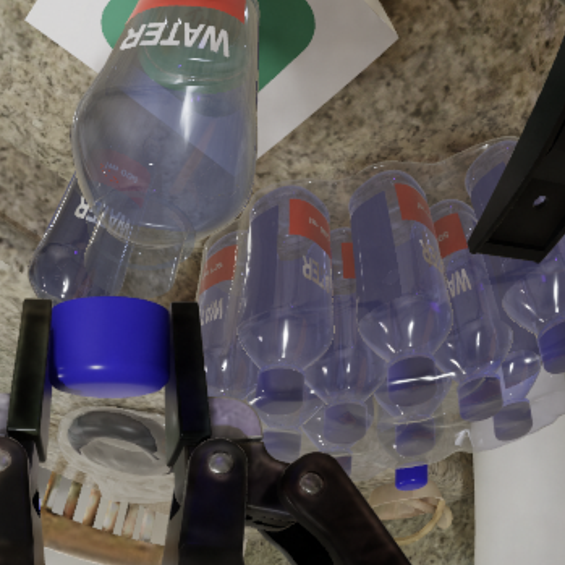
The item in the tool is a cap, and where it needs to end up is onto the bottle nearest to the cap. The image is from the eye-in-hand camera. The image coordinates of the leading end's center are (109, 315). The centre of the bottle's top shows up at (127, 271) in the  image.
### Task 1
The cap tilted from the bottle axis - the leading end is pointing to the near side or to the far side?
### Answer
near side
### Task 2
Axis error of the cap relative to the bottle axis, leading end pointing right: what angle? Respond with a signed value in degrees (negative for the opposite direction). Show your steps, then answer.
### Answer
Leading end at (109, 315)
20 mm back along its center line: (107, 391)
If it were straight, that would be at (86, 382)
The difference has a component of 23.7 px right
At about 4.18 px/mm, that's 23.7 / 4.18 = 5.7 mm
Its rear end leans asin(5.7 / 20) = 17° that way, so its leading end points left
Final answer: -17
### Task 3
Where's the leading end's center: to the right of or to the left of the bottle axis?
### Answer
left
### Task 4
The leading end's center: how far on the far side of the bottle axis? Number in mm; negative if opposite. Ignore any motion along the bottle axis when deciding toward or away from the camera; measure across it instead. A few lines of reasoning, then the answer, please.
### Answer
Leading end at (109, 315), bottle at (127, 271)
Gap along the axis ≈ 12.7 mm
Pushed straight on, it lands at (121, 278)
Its miss has a component of 9.0 px to the far side
Scale that way ≈ 2.2 px/mm
Offset = 9.0 / 2.2 = 4.1 mm
Final answer: +4.1
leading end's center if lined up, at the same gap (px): (115, 308)
